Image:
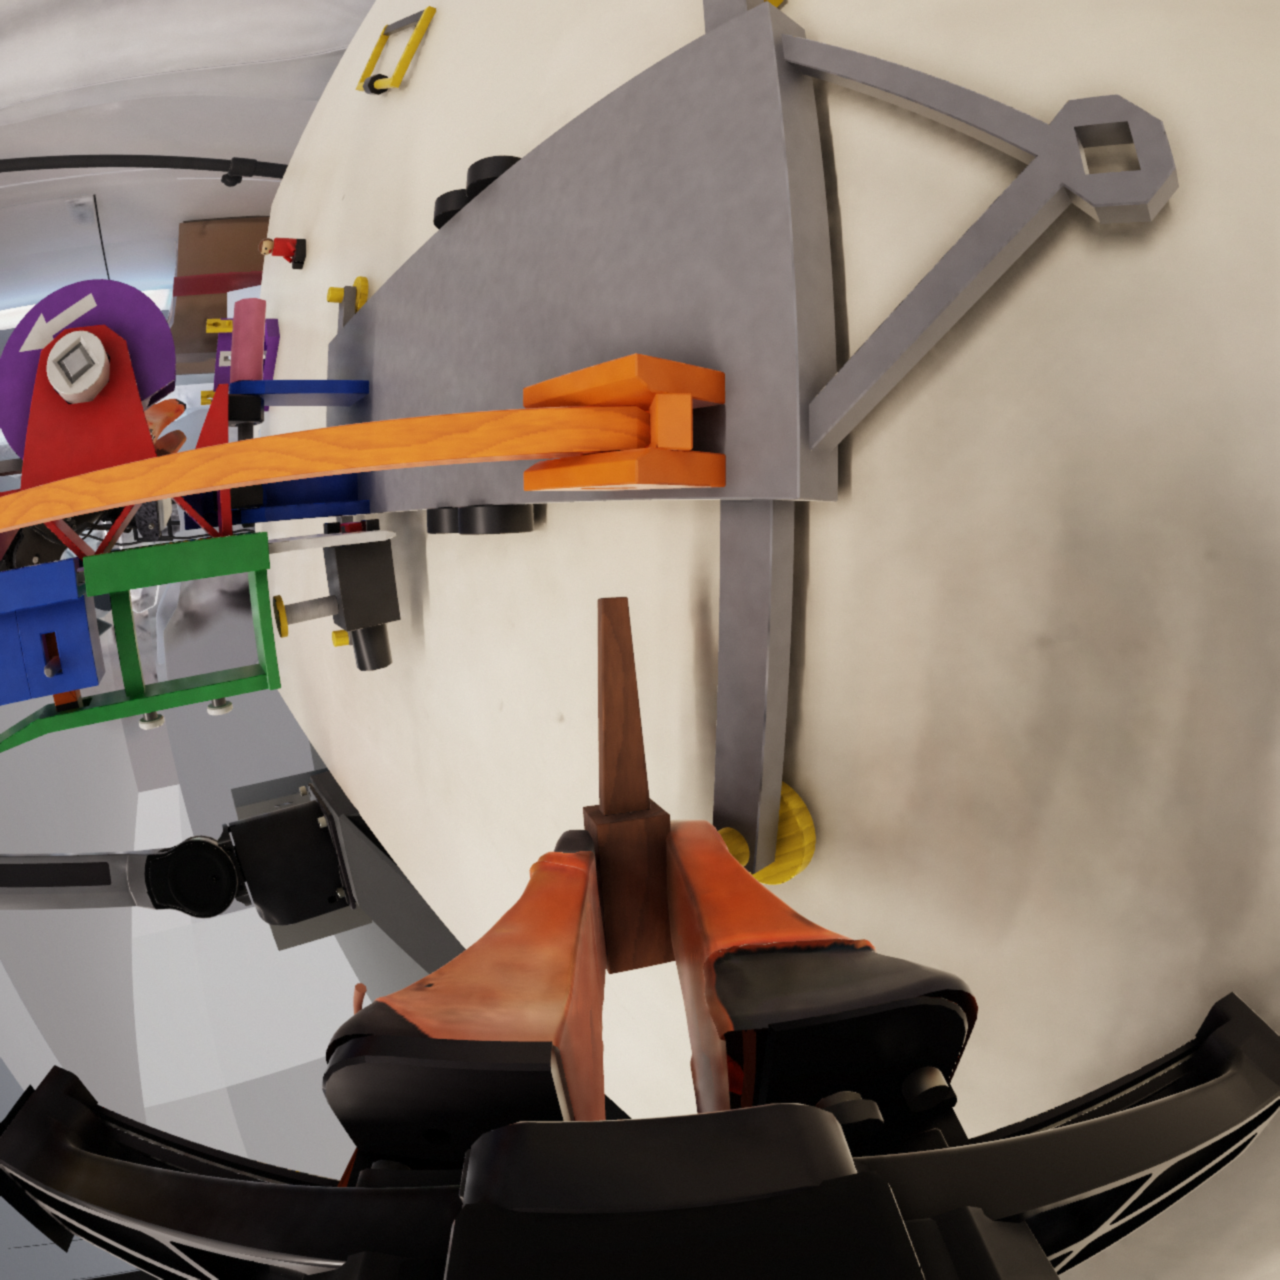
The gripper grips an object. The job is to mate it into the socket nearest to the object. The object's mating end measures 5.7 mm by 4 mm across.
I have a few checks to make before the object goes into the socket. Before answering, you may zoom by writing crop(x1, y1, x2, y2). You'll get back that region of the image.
crop(380, 460, 760, 840)
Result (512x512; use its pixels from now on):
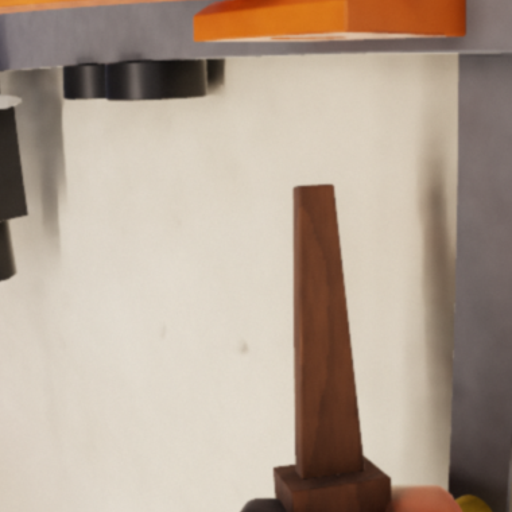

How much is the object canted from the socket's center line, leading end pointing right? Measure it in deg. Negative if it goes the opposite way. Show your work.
Leading end at (313, 185)
30 mm back along its center line: (325, 403)
If it were straight, that would be at (320, 392)
The difference has a component of 4.4 px right
At about 7.1 px/mm, that's 4.4 / 7.1 = 0.6 mm
Its rear end leans asin(0.6 / 30) = 1° that way, so its leading end points left
Answer: -1

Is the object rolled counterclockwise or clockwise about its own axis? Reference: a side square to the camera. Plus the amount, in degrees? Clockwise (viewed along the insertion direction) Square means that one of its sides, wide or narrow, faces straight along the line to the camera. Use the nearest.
15° clockwise

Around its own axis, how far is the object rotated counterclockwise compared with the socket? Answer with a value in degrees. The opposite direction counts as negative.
-15

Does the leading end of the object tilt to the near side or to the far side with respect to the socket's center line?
Far side

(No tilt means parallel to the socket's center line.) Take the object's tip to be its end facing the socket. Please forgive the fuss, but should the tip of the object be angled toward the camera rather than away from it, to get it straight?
Yes

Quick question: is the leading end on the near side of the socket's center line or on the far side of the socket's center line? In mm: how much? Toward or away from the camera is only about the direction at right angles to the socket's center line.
Hard to tell from this view: probably between 18.0 mm to the near side and 5.0 mm to the far side. I'd look again from closer, or from another side.
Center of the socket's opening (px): (307, 37)
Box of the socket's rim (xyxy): [272, 35, 341, 38]
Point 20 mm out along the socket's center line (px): (311, 186)
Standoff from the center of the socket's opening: 19.9 mm
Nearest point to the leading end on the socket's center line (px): (311, 185)
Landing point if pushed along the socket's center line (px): (308, 37)
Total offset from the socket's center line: 0.4 mm
